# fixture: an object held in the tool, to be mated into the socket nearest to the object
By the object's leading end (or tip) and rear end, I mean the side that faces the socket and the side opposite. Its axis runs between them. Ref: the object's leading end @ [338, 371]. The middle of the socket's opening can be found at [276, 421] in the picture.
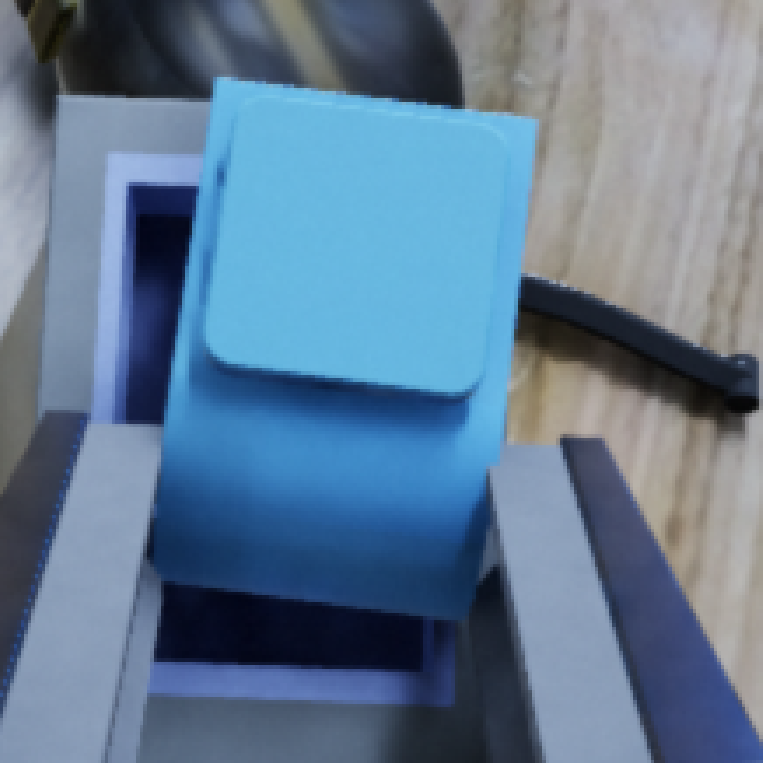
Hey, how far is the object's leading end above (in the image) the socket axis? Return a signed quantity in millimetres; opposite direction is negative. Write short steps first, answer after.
Leading end at [338, 371], socket at [276, 421]
Gap along the axis ≈ 0.8 mm
Pushed straight in, it lands at [338, 372]
Its miss has a component of 48.8 px toward the top of the picture
Scale that way ≈ 9.53 px/mm
Offset = 48.8 / 9.53 = 5.1 mm
=> 5.1

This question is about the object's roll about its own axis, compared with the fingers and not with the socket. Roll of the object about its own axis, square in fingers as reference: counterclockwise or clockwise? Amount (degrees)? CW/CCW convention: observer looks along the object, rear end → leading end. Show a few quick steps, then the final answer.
Across its leading end, its midline runs from [188, 351] to [489, 391]
Square in the fingers, that would run from [187, 364] to [490, 379]
So it's rolled about 5° clockwise
=> clockwise, 5°

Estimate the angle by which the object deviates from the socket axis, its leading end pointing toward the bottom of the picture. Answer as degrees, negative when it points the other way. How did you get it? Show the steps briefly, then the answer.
Leading end at [338, 371]
20 mm back along its center line: [345, 333]
If it were straight, that would be at [345, 339]
The difference has a component of 5.4 px toward the top of the picture
At about 10.49 px/mm, that's 5.4 / 10.49 = 0.5 mm
Its rear end leans asin(0.5 / 20) = 1° that way, so its leading end points toward the bottom of the picture
=> 1

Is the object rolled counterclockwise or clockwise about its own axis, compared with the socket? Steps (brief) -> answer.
Across its leading end, its midline runs from [188, 351] to [489, 391]
Matched to the socket, that would run from [187, 365] to [490, 378]
So it's rolled about 5° clockwise
=> clockwise

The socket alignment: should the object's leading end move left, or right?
left
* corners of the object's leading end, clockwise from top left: [220, 134], [514, 173], [463, 621], [154, 580]
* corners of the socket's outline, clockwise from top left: [127, 182], [445, 195], [433, 672], [99, 658]
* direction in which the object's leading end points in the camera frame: [-0.01, 0.22, 0.98]
